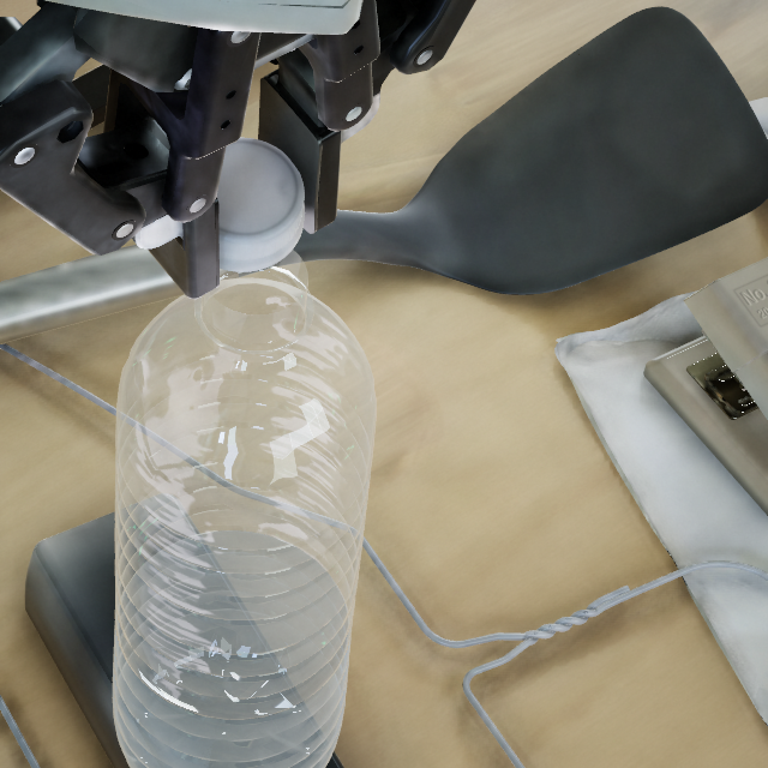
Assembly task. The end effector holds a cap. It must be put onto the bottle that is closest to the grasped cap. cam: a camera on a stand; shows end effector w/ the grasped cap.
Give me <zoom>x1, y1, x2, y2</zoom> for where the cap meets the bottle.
<zoom>120, 150, 390, 420</zoom>
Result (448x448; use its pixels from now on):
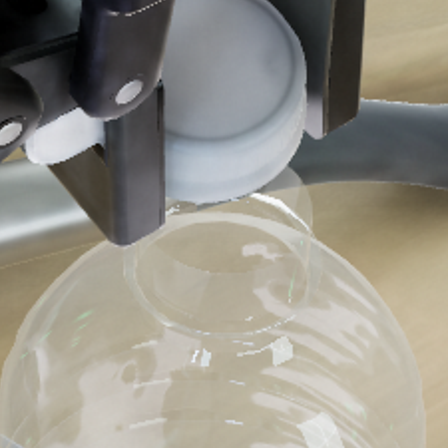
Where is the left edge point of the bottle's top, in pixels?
(120, 249)
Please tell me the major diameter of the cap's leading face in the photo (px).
214 px
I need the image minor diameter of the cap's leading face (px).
184 px
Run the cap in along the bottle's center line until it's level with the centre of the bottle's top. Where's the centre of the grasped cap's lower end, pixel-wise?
(191, 251)
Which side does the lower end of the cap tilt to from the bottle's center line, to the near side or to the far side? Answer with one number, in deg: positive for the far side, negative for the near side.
13.4
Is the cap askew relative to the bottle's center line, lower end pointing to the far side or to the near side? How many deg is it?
Far side, 13.4°
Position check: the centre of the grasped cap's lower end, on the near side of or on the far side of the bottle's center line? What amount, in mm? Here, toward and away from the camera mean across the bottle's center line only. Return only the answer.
Far side, 0.4 mm
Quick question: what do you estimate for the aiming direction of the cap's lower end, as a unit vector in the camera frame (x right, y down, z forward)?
[-0.10, 0.44, 0.89]
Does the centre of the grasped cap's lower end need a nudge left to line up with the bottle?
No
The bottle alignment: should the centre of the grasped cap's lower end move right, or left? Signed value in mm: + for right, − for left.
4.2
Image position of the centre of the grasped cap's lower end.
(198, 109)
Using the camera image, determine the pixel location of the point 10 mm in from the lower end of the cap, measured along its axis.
(203, 71)
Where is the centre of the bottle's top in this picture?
(222, 255)
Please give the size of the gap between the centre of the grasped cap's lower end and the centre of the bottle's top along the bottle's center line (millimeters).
28.3 mm
